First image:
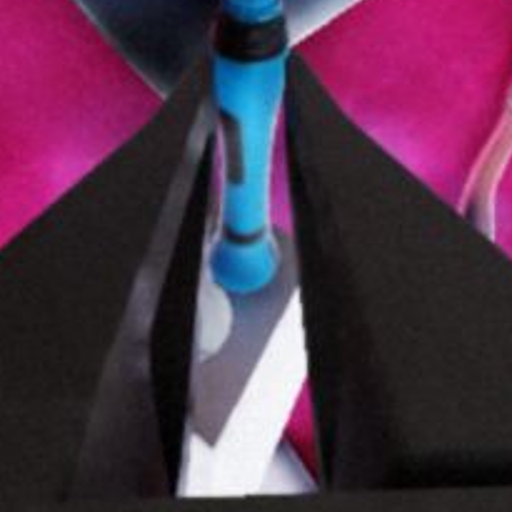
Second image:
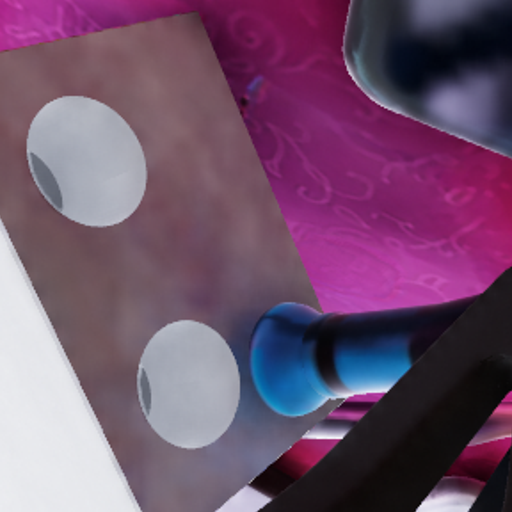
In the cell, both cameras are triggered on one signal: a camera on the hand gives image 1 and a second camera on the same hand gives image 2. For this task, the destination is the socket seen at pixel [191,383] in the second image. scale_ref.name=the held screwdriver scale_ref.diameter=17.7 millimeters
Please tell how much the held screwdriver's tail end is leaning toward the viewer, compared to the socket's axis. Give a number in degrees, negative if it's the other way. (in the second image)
1.7
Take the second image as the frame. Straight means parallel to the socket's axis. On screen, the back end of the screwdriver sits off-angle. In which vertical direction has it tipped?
Down
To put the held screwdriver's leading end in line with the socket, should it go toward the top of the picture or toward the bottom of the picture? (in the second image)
down
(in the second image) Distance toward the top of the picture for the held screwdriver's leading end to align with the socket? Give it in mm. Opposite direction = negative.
-1.3
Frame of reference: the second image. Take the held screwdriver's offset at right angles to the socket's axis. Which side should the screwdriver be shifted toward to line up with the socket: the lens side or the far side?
the lens side
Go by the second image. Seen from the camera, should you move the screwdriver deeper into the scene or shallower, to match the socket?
Shallower
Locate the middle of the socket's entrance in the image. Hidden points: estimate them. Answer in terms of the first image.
(191, 317)
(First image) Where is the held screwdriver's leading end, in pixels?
(243, 257)
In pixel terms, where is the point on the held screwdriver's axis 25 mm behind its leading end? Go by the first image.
(245, 178)
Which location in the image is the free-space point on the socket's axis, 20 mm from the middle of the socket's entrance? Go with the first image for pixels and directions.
(190, 247)
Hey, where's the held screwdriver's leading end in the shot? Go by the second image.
(289, 359)
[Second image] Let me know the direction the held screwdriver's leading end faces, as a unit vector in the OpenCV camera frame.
[-0.75, 0.13, 0.65]
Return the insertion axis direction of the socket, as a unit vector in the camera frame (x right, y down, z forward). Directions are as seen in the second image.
[-0.76, 0.18, 0.62]
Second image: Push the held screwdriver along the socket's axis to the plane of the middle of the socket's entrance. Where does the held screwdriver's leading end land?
(269, 362)
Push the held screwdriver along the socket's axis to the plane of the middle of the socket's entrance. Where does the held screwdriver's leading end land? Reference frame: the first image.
(242, 271)
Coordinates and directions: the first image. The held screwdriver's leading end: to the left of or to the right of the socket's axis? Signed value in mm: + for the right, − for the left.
12.3
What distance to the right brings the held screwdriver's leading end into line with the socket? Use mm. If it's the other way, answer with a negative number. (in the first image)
-12.3
